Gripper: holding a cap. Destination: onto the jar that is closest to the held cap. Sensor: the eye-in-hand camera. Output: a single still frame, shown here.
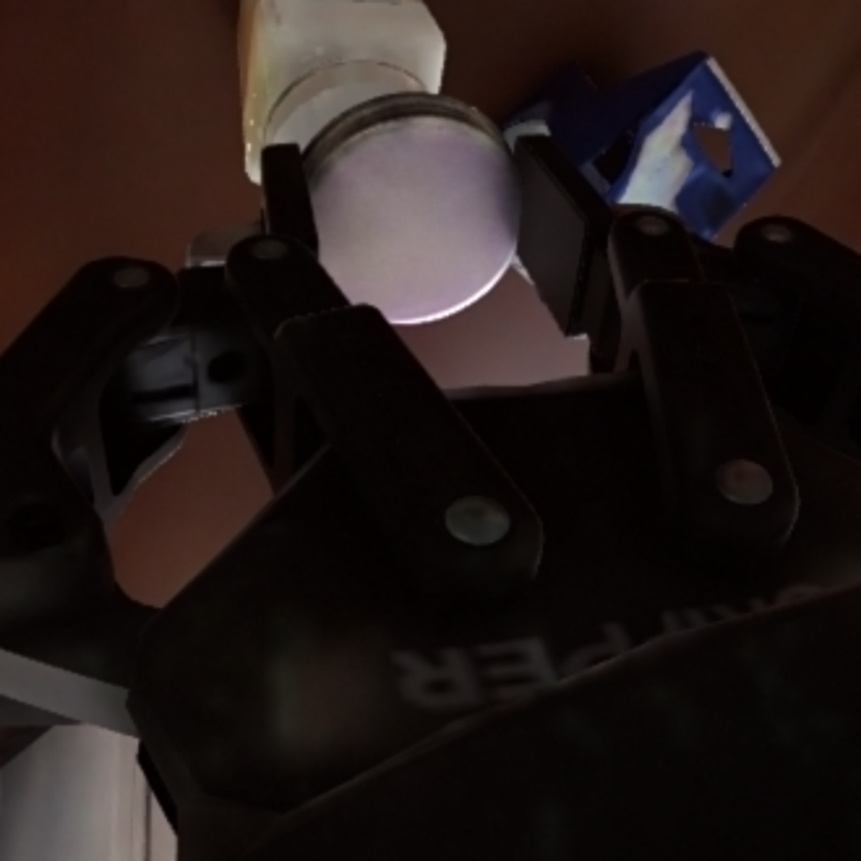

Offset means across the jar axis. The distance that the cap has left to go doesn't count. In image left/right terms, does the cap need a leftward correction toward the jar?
Yes

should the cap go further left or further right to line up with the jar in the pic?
further left

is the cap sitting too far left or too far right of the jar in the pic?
too far right

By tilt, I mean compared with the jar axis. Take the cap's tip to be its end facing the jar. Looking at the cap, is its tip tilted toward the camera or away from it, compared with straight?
away
